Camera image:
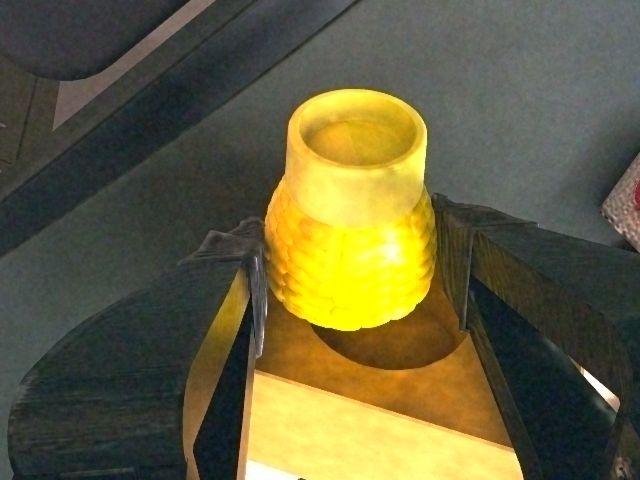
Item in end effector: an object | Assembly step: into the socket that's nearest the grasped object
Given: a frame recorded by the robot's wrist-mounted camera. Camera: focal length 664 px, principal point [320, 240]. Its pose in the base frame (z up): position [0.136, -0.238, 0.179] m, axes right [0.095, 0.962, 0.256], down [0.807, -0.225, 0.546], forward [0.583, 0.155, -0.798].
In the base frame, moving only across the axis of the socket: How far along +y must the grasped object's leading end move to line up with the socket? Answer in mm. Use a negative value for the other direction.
8.8
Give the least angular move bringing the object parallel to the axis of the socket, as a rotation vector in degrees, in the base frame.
[0, 0, -1]
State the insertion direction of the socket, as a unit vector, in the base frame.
[0.98, -0.07, -0.20]
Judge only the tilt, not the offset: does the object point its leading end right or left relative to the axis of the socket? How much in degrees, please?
0°
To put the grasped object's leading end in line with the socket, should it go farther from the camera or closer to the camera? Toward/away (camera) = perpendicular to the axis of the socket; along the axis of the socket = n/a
Closer
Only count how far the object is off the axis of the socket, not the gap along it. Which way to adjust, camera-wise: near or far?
Near.
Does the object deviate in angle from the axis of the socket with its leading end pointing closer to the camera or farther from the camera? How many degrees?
1° farther
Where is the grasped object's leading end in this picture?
[347, 265]
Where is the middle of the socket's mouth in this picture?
[387, 297]
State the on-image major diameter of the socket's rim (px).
172
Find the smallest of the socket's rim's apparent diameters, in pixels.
132
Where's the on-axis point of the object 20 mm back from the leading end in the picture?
[352, 201]
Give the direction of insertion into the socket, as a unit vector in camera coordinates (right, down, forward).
[-0.02, 0.69, 0.72]
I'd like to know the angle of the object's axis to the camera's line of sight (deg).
41
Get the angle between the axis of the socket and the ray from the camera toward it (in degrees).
40
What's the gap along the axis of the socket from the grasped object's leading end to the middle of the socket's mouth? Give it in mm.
8.1 mm
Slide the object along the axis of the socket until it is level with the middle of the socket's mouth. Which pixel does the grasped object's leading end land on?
[345, 288]
